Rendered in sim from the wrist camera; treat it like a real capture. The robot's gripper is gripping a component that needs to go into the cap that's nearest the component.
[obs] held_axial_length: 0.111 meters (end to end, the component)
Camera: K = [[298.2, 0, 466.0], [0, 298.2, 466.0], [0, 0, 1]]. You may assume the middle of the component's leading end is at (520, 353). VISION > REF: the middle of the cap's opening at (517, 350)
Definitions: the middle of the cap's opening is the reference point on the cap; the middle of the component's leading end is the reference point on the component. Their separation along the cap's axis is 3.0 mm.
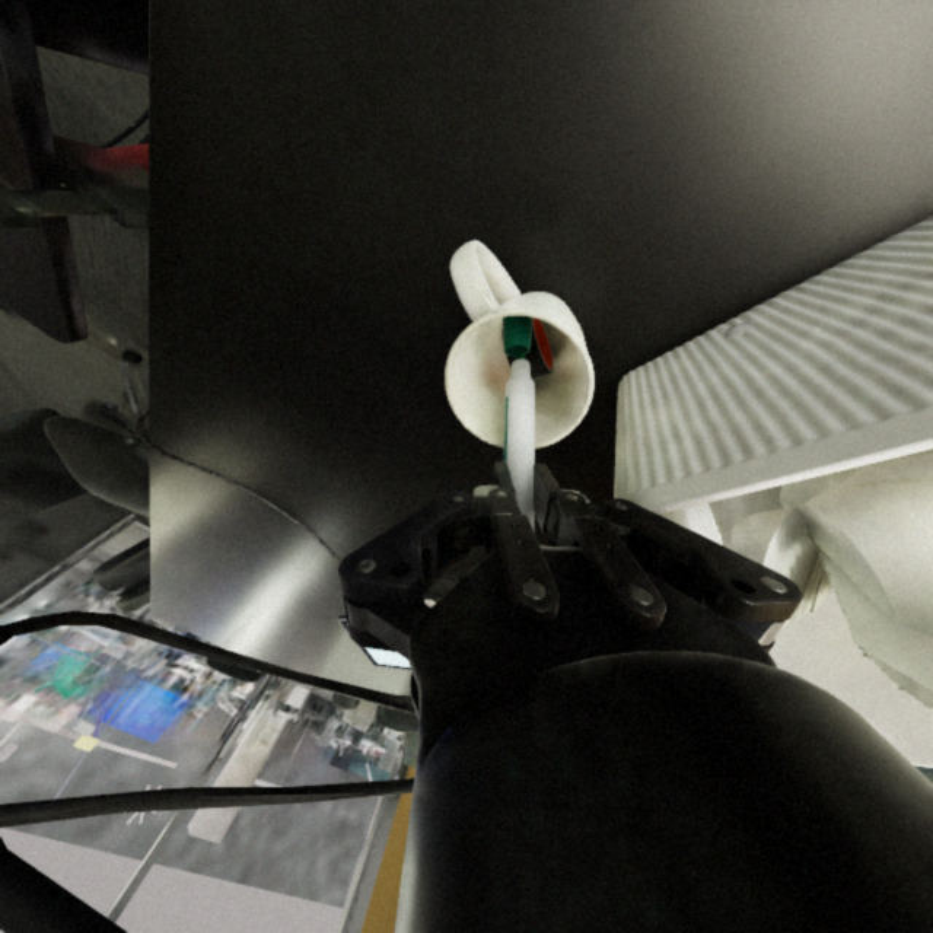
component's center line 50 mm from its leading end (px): (519, 428)
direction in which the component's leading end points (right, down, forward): [0.06, -0.97, 0.22]
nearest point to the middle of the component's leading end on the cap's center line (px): (517, 355)
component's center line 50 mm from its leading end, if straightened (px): (518, 430)
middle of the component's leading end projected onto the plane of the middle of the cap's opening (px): (521, 349)

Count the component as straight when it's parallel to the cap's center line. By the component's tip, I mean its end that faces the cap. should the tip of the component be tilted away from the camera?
no

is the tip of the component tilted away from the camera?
yes

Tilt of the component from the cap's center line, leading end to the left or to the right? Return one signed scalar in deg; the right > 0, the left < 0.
-1

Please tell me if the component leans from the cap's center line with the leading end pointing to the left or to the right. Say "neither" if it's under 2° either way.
neither
